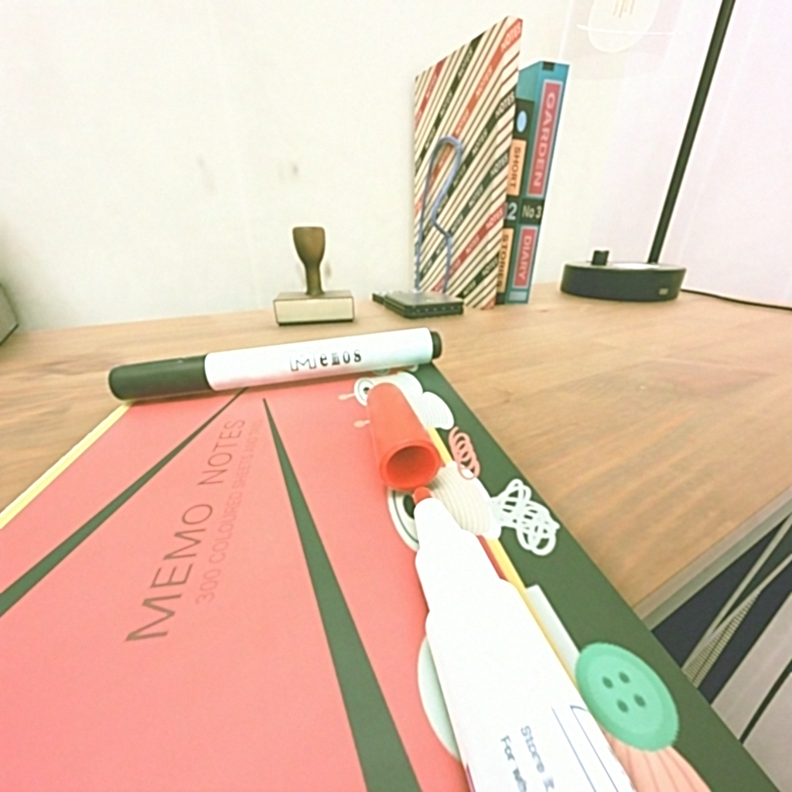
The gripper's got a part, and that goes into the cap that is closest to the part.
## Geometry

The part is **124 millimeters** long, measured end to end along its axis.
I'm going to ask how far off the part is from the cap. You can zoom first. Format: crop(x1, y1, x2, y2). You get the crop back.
crop(330, 350, 570, 590)
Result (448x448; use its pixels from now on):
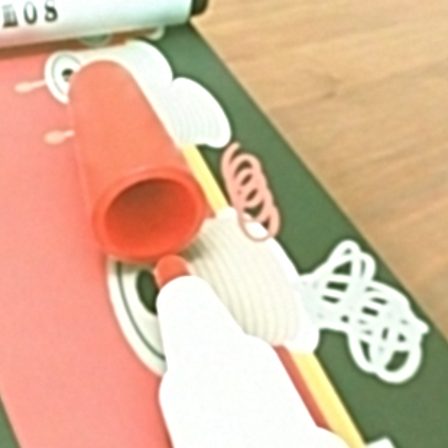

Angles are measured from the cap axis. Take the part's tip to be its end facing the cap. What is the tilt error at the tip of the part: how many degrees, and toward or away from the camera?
3.4° away from the camera

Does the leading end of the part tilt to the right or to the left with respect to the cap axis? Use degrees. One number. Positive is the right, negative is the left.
-1.5

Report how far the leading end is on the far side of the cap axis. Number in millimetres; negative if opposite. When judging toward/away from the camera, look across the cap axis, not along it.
3.8

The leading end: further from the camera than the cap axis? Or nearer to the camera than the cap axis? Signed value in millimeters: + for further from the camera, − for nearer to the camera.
3.8

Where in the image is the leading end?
(169,266)

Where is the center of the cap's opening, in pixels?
(150,217)

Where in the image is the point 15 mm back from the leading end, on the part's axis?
(209,360)

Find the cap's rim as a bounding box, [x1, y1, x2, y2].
[103, 177, 197, 255]

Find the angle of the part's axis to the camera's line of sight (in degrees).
42.1°

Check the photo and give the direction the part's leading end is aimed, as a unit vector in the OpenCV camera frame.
[-0.21, -0.39, 0.90]

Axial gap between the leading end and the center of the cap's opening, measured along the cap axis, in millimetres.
5.1 mm

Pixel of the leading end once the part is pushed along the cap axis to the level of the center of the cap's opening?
(158,238)
